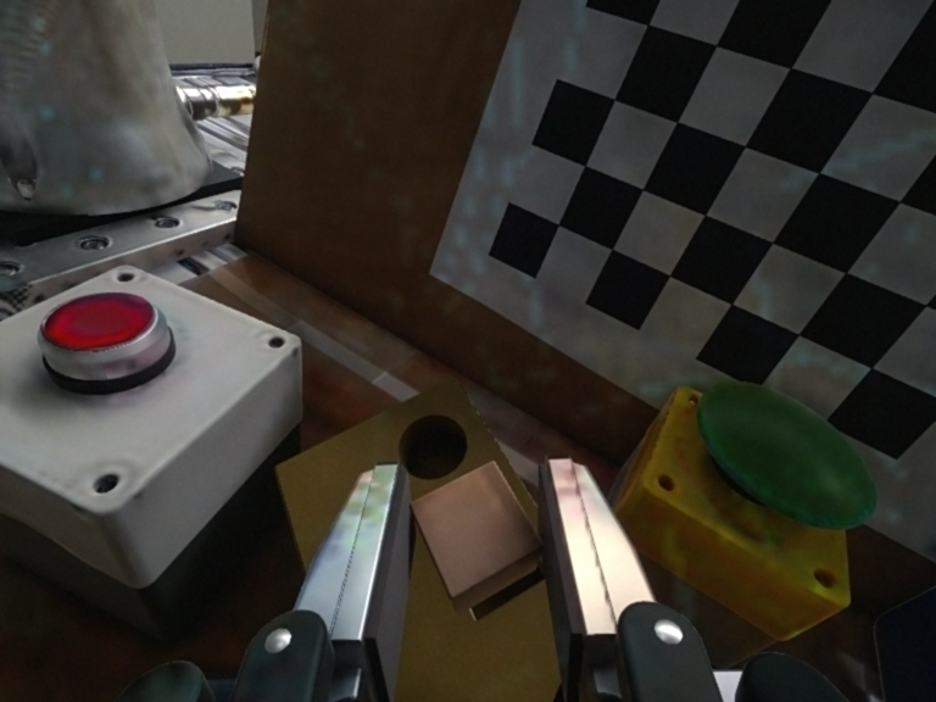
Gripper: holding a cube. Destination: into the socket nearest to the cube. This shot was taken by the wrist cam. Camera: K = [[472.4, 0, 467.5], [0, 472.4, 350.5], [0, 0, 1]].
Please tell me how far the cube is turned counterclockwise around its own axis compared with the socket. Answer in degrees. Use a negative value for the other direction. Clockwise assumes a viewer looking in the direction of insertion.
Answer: -0.6
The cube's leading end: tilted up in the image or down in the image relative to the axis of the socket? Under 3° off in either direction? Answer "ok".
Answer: ok
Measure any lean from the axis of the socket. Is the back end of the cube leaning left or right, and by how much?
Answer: Right, 4.2°
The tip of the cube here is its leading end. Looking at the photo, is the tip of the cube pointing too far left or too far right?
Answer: It's pointing too far left.
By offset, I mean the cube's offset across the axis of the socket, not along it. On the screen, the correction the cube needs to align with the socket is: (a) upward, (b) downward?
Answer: (a) upward
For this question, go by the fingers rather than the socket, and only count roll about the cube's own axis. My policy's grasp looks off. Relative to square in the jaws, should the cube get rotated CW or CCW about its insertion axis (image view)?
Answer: CW
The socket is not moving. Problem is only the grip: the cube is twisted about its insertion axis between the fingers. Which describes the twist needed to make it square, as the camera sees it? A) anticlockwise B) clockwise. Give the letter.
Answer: B
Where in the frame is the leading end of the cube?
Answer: (476, 549)
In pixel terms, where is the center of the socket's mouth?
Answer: (491, 558)
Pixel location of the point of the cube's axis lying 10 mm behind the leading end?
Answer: (475, 537)
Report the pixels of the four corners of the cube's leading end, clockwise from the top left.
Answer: (419, 531), (493, 492), (537, 569), (457, 616)
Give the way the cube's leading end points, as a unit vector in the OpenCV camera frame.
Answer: [0.04, 0.59, 0.81]
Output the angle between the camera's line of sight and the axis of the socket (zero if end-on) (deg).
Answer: 12.9
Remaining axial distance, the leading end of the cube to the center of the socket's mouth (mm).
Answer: Hard to tell when looking along the axis: probably 13 to 27 mm. A look from the side would help.
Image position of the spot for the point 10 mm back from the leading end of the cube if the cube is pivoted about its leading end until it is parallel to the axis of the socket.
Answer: (472, 537)
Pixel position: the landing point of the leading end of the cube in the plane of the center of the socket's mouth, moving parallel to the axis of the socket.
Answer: (484, 569)
